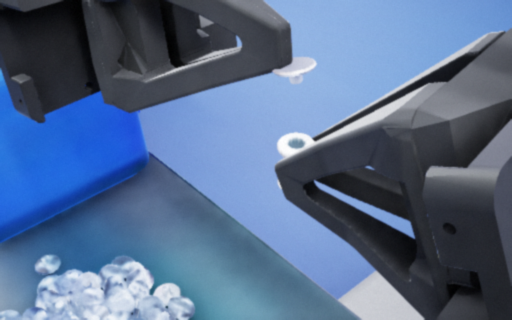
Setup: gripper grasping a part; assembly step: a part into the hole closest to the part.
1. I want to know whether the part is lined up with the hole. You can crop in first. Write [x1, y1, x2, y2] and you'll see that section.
[230, 40, 370, 180]
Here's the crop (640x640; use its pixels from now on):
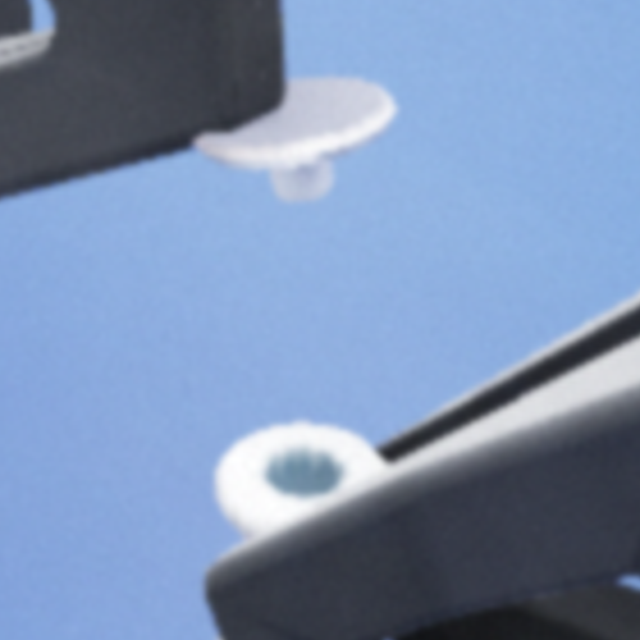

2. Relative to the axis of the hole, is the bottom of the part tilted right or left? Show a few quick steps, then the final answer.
Bottom at (304,193)
10 mm back along its center line: (284,60)
If it were straight, that would be at (303,67)
The difference has a component of 19.6 px left
At about 14.36 px/mm, that's 19.6 / 14.36 = 1.4 mm
Its top leans asin(1.4 / 10) = 8° that way, so its bottom points right
Final answer: right

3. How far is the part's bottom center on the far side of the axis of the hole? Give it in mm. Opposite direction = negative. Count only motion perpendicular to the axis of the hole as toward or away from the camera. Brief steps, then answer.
Bottom at (304,193), hole at (303,474)
Gap along the axis ≈ 23.1 mm
Pushed straight in, it lands at (304,454)
Its miss has a component of 19.7 px to the far side
Scale that way ≈ 7.64 px/mm
Offset = 19.7 / 7.64 = 2.6 mm
Final answer: 2.6

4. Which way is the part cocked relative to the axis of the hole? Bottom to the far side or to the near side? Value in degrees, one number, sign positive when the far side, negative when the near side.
-9
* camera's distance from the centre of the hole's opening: 19.8 cm
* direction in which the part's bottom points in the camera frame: [0.17, 0.87, 0.47]
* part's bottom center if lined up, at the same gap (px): (303,211)
